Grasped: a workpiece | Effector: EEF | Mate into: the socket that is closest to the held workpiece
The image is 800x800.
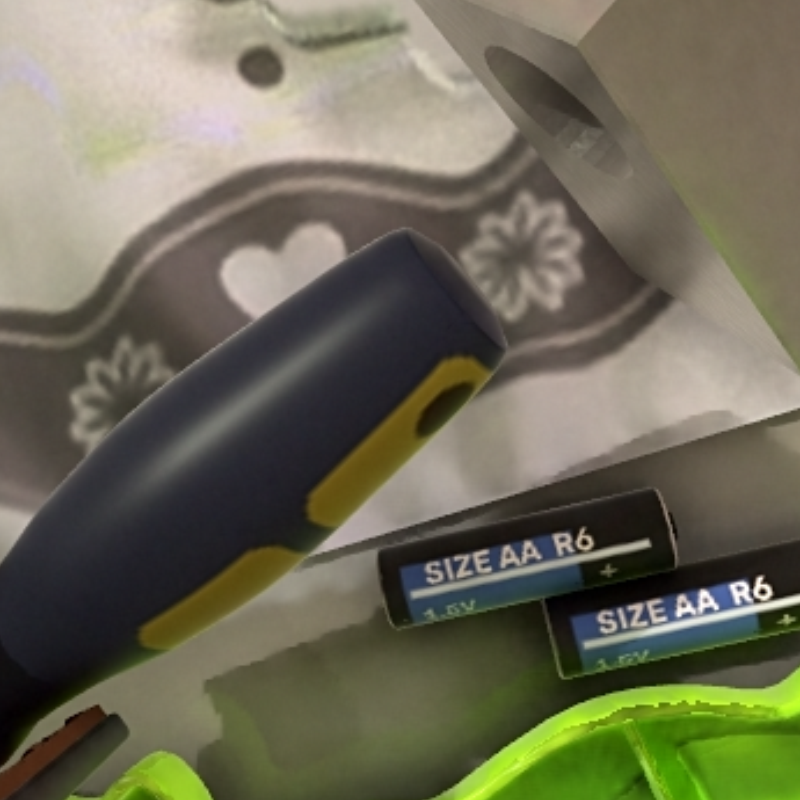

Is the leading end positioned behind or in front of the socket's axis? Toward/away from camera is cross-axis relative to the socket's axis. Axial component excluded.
In front

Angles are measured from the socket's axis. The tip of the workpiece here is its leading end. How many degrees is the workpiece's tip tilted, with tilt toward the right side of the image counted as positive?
9.2°

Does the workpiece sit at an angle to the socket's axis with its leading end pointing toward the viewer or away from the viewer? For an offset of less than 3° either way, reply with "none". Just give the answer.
Toward

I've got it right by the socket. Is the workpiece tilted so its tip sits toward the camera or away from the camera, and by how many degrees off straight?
Tip toward the camera, 9.3°
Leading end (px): x=467, y=280
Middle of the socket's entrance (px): x=556, y=113
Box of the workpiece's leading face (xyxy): [416, 219, 518, 342]
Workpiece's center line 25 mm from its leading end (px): x=318, y=403
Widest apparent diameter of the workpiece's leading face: 159 px
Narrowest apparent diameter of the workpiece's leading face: 16 px
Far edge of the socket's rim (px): x=544, y=130
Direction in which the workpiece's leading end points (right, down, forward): [0.76, -0.62, -0.19]
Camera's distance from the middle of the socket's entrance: 14.5 cm
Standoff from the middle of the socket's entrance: 24 mm
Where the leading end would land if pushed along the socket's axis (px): x=594, y=136
